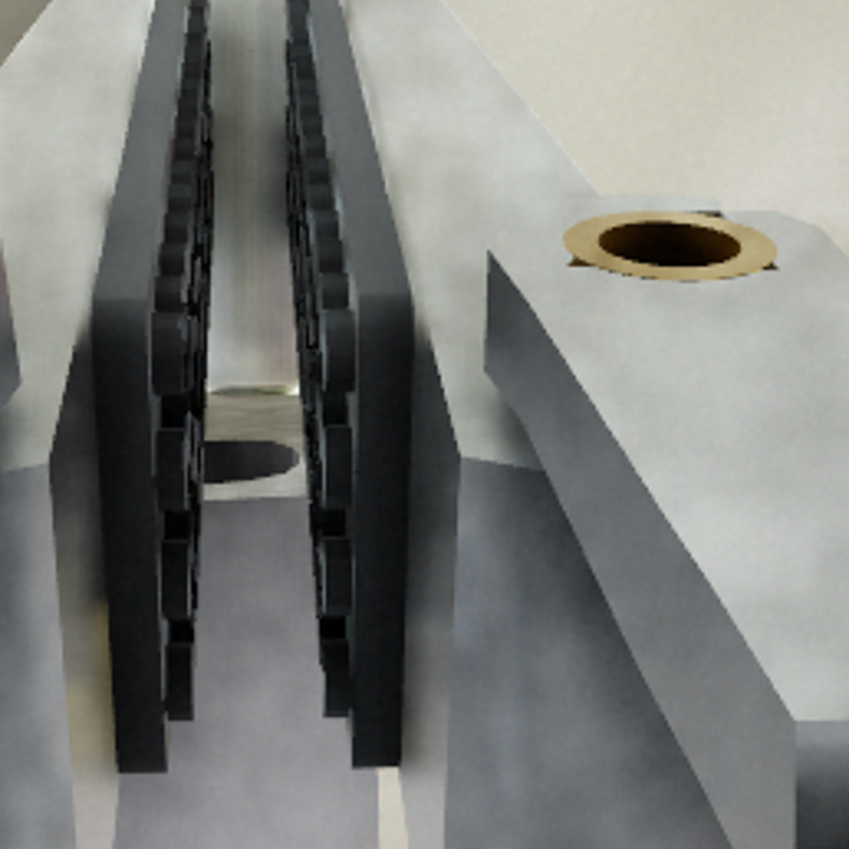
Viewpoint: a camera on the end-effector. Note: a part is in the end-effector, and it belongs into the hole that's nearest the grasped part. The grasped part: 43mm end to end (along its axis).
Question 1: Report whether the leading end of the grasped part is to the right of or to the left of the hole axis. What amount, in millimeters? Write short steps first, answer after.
Leading end at [255, 392], hole at [205, 462]
Gap along the axis ≈ 3.2 mm
Pushed straight in, it lands at [257, 433]
Its miss has a component of 52.4 px right
Scale that way ≈ 13.65 px/mm
Offset = 52.4 / 13.65 = 3.8 mm
Final answer: right, 3.8 mm

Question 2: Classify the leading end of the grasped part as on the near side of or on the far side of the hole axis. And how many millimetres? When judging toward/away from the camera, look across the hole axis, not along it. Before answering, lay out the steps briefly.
Leading end at [255, 392], hole at [205, 462]
Gap along the axis ≈ 3.2 mm
Pushed straight in, it lands at [257, 433]
Its miss has a component of 25.6 px to the far side
Scale that way ≈ 3.56 px/mm
Offset = 25.6 / 3.56 = 7.2 mm
Final answer: far side, 7.2 mm

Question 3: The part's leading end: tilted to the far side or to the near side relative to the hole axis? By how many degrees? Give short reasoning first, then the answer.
If it were straight, the part would be seen about 77° from end-on
It's seen about 98° from end-on
Its back end leans 98 - 77 = 21° to the far side, so its leading end points to the near side
Final answer: near side, 21 degrees

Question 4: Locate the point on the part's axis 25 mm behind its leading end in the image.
[244, 64]

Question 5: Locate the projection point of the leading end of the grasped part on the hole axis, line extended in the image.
[203, 418]
